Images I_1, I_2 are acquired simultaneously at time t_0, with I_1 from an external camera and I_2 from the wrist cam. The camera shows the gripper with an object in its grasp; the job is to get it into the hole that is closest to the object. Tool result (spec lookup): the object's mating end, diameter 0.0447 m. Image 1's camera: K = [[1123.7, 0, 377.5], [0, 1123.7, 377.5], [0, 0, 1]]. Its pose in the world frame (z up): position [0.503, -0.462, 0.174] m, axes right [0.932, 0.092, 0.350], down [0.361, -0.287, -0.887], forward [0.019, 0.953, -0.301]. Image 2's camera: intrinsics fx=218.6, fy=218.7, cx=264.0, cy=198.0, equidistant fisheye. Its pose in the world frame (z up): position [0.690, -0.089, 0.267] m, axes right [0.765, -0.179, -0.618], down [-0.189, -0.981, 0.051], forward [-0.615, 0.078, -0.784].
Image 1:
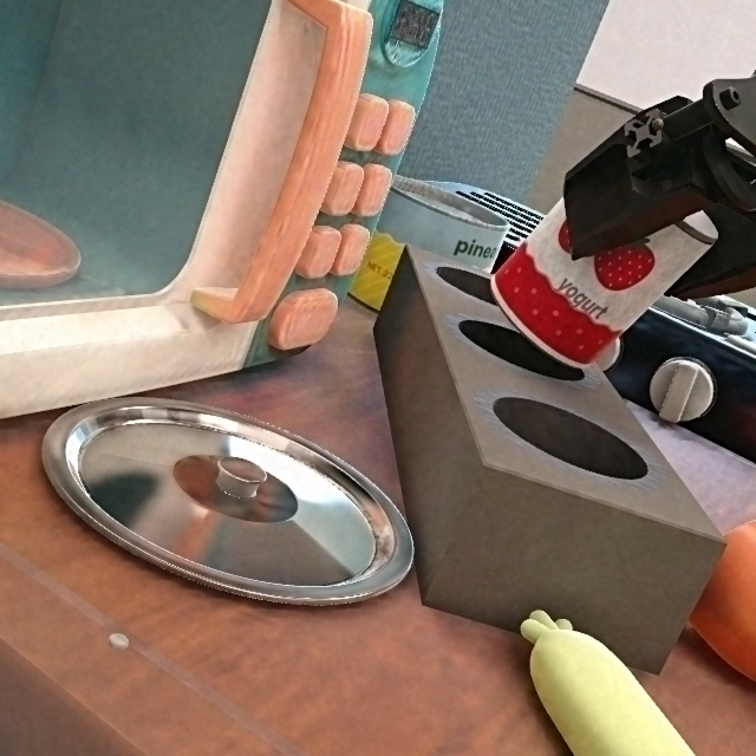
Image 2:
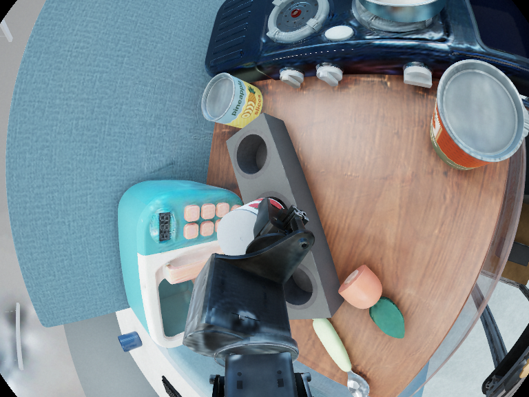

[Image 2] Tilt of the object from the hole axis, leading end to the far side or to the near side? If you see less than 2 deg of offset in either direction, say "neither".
Far side
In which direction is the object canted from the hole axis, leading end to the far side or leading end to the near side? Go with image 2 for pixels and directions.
Far side
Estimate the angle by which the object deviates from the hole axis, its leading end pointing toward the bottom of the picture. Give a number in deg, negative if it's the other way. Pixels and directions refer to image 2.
-10
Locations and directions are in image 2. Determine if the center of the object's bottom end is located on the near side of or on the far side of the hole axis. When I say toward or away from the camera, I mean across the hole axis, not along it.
Near side
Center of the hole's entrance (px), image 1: [521, 349]
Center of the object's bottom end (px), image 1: [539, 322]
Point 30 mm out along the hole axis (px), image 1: [556, 268]
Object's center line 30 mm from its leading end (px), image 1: [600, 258]
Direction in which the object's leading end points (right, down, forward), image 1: [-0.59, 0.67, 0.44]
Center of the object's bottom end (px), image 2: [266, 219]
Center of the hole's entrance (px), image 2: [271, 218]
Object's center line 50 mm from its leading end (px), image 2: [247, 234]
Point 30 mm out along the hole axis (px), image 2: [252, 222]
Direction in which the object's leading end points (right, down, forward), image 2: [0.32, -0.16, 0.94]
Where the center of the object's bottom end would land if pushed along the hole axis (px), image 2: [272, 218]
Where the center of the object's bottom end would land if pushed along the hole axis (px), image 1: [526, 351]
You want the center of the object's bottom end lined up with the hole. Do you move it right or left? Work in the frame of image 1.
Left
